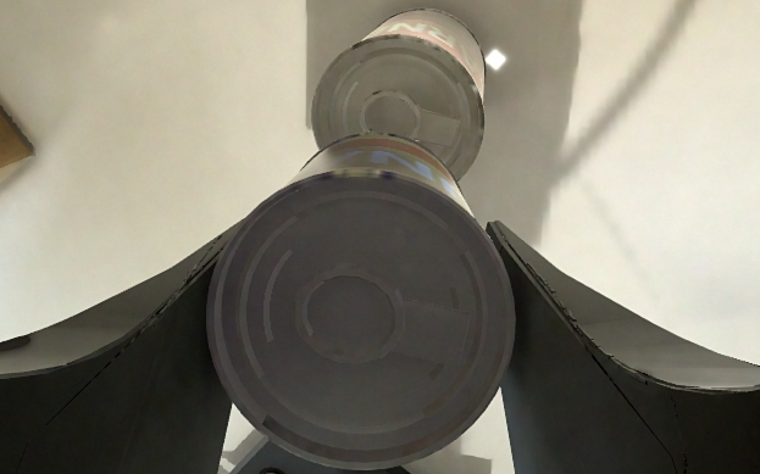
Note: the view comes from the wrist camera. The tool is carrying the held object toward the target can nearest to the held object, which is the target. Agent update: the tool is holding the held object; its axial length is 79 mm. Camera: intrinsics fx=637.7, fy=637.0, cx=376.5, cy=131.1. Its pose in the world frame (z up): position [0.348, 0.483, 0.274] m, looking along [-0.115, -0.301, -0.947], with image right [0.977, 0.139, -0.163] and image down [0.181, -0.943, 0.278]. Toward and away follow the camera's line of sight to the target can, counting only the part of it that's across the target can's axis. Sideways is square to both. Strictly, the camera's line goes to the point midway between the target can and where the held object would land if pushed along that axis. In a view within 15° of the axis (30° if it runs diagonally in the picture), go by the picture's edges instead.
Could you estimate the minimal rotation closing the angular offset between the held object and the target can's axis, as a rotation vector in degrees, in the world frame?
[13, -6, 0]

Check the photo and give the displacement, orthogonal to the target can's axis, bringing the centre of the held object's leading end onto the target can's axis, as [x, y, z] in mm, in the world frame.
[-0.1, 26.6, 0.0]

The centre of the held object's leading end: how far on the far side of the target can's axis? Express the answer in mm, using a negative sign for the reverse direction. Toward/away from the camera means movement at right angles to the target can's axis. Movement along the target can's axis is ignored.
+26

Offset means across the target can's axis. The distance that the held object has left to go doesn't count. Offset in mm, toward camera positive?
-26 mm

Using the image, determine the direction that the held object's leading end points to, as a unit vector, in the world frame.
[-0.10, -0.22, -0.97]

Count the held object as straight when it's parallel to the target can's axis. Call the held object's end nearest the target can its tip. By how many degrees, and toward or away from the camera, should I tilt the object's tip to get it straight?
14.0 degrees, toward the camera.
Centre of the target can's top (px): [395, 122]
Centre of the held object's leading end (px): [375, 221]
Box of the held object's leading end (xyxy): [285, 131, 466, 310]
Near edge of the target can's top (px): [431, 41]
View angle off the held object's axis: 12.6°
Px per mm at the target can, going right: 3.3
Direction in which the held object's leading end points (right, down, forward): [0.03, -0.08, 1.00]
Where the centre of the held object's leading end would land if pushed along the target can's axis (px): [383, 201]
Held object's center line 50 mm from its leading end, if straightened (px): [338, 315]
